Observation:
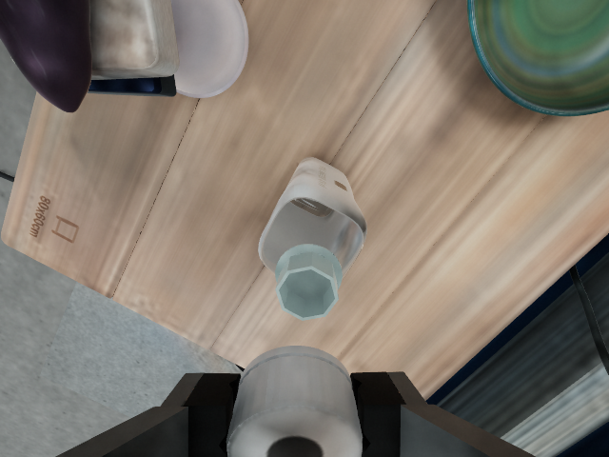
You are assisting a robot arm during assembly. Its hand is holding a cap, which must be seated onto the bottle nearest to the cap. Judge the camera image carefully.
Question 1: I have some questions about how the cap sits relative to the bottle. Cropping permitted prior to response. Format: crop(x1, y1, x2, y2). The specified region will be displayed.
crop(120, 147, 430, 457)
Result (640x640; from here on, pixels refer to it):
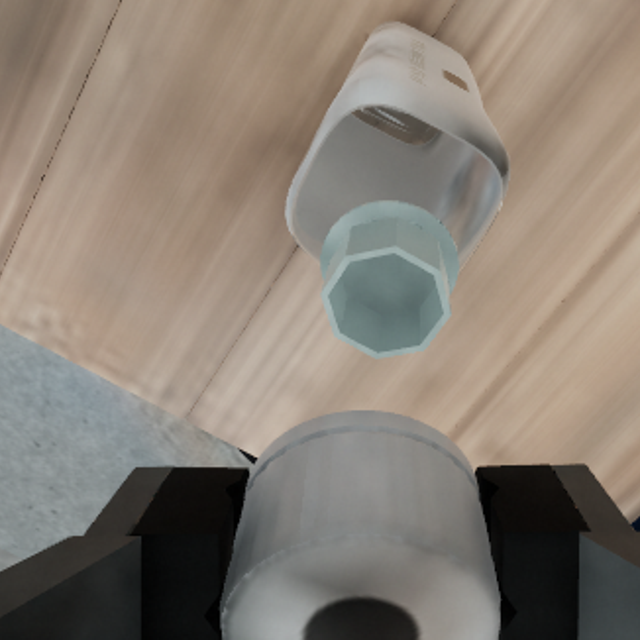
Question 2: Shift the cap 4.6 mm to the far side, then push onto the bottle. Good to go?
Not yet. That move goes the wrong way. Swing the cap's back end 4.3 degrees left, pivoting on its leading end. Move the cap 4.6 mm to the near side. Then guide it straight on.
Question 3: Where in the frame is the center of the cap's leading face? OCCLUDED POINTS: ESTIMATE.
[362, 498]
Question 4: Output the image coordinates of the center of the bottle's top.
[385, 305]
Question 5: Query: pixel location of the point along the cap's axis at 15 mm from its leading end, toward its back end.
[361, 614]
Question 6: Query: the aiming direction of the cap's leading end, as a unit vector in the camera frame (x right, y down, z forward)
[-0.02, -0.35, 0.94]
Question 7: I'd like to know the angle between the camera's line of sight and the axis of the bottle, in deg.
32.7 degrees
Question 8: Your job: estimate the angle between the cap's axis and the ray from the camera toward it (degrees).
49.7 degrees
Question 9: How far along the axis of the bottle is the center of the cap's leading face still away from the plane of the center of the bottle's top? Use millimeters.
41.1 mm
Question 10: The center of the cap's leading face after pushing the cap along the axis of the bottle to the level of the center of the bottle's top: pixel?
[379, 324]
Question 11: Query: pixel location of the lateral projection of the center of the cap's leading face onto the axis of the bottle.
[371, 474]
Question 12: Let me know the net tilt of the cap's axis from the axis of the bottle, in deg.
4.4 degrees
